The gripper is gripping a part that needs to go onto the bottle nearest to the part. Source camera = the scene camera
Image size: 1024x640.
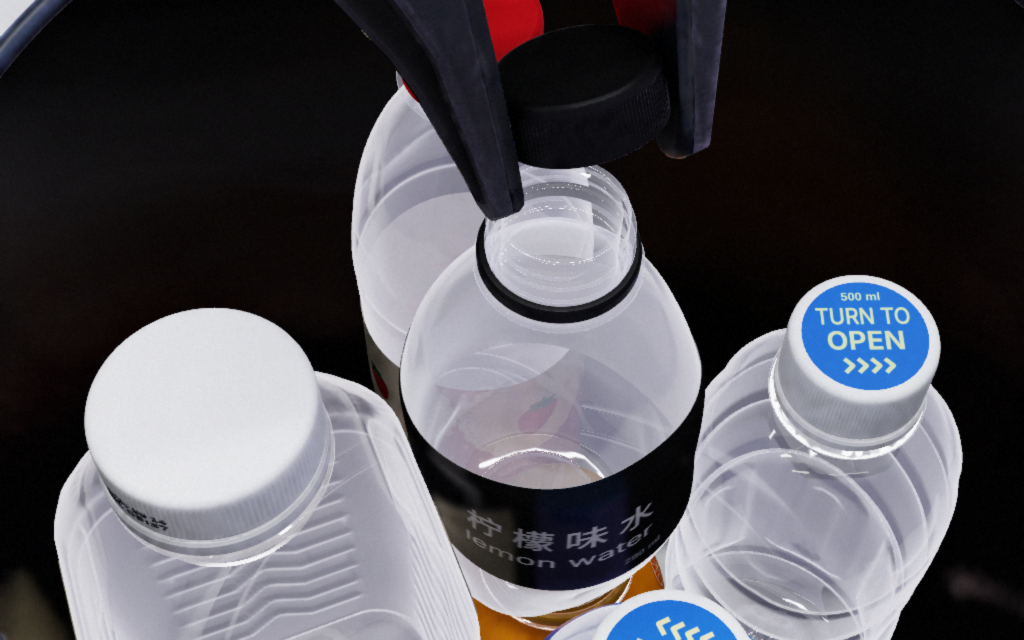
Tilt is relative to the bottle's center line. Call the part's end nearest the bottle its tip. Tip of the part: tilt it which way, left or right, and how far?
14° to the left

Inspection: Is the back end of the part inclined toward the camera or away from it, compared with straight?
The back end is inclined 18° away from the camera.

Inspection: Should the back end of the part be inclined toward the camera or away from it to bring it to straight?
The back end should be inclined 18° toward the camera.

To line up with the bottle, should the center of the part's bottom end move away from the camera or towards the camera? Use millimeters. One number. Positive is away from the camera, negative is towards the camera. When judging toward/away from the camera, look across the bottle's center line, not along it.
-9.0

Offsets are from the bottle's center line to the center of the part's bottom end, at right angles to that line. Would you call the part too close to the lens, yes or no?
No
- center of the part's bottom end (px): [584, 122]
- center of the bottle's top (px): [562, 209]
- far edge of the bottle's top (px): [566, 155]
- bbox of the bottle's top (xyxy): [492, 155, 631, 265]
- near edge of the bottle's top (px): [557, 266]
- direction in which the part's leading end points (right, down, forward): [0.21, 0.78, 0.60]
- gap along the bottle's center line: 13.4 mm
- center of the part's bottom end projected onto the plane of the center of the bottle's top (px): [579, 171]
